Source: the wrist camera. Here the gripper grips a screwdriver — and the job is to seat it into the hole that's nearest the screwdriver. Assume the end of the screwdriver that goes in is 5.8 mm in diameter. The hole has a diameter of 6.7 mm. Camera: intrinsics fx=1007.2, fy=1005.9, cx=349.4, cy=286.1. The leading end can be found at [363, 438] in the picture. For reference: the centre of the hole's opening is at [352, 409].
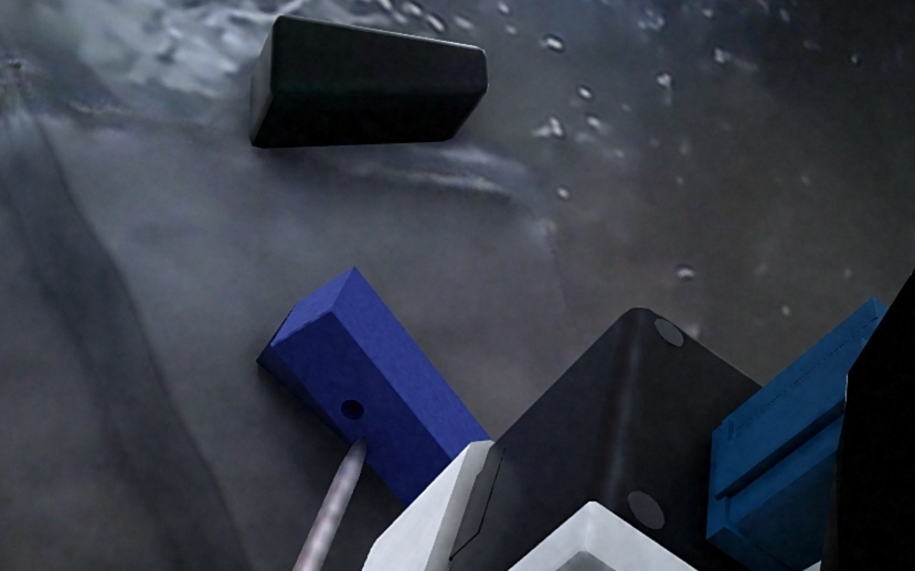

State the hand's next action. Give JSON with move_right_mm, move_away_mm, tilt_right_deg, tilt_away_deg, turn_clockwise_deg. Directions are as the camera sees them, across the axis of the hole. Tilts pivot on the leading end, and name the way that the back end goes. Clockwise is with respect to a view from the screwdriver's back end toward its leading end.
{"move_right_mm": -5.9, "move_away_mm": -3.0, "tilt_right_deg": 1, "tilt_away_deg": 1, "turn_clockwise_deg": 0}

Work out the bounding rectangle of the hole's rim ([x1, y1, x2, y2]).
[340, 399, 364, 419]

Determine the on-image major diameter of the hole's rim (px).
24

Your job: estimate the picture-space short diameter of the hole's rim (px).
19

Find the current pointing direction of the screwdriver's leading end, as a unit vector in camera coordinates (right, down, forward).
[0.25, -0.43, 0.87]

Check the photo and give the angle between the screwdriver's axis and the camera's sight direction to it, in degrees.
37

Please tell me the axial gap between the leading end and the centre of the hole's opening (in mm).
6

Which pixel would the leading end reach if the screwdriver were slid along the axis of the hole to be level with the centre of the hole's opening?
[368, 426]
